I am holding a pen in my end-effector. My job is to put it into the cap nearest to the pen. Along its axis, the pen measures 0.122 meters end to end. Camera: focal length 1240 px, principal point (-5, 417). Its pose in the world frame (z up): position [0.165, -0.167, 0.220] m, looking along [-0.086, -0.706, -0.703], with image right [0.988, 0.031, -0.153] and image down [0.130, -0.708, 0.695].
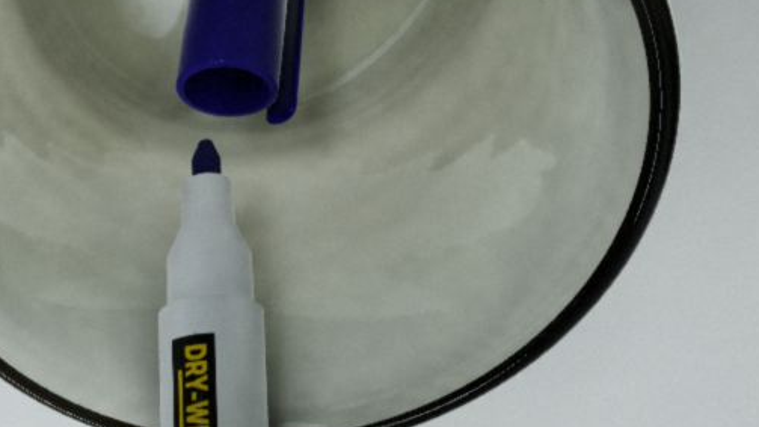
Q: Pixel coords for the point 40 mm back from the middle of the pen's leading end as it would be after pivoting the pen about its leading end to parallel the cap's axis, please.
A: (175, 386)
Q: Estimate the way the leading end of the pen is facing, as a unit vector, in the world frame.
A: [-0.13, 0.48, -0.87]
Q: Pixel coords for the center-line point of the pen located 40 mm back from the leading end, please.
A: (213, 388)
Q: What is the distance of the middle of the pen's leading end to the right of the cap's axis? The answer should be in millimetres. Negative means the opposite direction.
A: -2.3
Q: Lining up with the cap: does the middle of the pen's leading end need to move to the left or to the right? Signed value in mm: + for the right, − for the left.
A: +2.3
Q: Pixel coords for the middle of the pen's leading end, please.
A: (205, 139)
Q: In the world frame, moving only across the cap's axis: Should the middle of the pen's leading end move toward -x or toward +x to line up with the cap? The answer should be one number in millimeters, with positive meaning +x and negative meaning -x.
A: +2.2
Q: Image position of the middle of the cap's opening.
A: (226, 91)
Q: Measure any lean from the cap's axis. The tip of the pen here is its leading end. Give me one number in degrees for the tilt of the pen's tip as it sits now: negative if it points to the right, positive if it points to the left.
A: +8°
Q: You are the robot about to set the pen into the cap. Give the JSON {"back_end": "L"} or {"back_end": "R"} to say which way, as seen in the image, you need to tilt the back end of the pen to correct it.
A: {"back_end": "L"}
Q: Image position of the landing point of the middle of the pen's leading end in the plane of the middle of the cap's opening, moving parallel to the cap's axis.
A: (211, 91)
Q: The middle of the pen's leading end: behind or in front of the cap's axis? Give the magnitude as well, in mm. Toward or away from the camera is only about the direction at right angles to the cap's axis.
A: behind, 0.4 mm
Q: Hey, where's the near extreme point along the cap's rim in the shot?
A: (229, 67)
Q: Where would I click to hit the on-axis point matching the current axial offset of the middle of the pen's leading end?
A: (220, 139)
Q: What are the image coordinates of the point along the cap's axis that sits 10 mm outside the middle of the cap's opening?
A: (219, 148)
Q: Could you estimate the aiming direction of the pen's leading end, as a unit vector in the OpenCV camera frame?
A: [0.02, -0.96, 0.28]
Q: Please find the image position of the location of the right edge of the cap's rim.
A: (269, 94)
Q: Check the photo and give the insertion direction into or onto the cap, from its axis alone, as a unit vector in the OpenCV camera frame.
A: [0.15, -0.95, 0.27]
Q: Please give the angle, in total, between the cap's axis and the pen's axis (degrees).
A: 8 degrees
